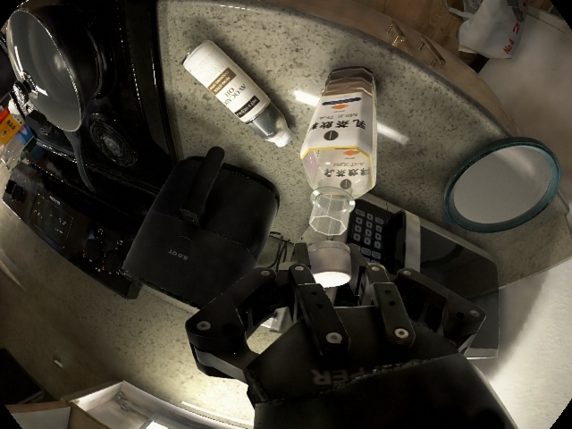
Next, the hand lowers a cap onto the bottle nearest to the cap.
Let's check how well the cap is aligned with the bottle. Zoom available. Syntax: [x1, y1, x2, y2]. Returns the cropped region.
[280, 190, 380, 290]
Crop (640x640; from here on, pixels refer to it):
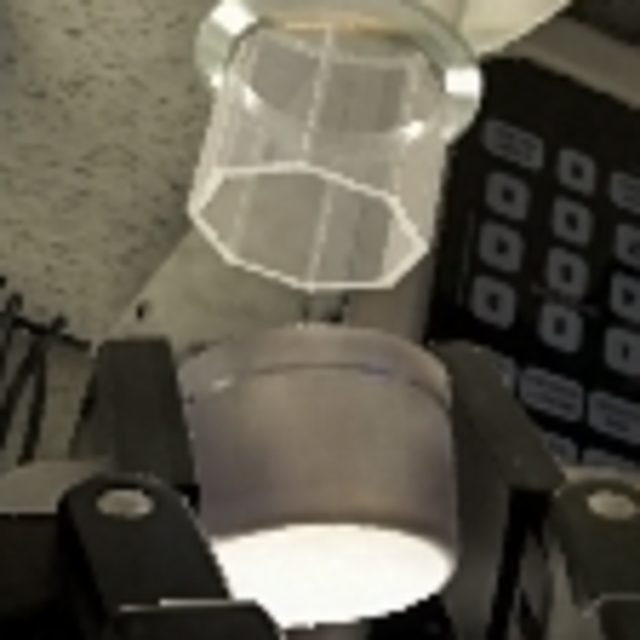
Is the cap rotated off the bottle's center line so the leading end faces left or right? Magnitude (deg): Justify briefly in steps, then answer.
Leading end at (305, 392)
20 mm back along its center line: (313, 563)
If it were straight, that would be at (267, 562)
The difference has a component of 44.7 px right
At about 9.47 px/mm, that's 44.7 / 9.47 = 4.7 mm
Its rear end leans asin(4.7 / 20) = 14° that way, so its leading end points left
Answer: left, 14°
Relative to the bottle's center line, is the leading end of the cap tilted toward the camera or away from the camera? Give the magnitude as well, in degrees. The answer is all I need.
away, 3°
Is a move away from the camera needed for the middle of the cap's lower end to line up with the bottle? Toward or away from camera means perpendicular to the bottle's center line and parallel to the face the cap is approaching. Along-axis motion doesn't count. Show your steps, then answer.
Leading end at (305, 392), bottle at (305, 231)
Gap along the axis ≈ 12.6 mm
Pushed straight on, it lands at (326, 292)
Its miss has a component of 55.6 px away from the camera
Scale that way ≈ 4.39 px/mm
Offset = 55.6 / 4.39 = 12.7 mm
Answer: no
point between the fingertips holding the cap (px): (288, 419)
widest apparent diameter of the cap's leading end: 286 px
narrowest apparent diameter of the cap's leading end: 125 px
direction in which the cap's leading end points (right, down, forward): [0.04, -0.82, 0.57]
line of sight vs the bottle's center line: 60°
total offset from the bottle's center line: 13.2 mm
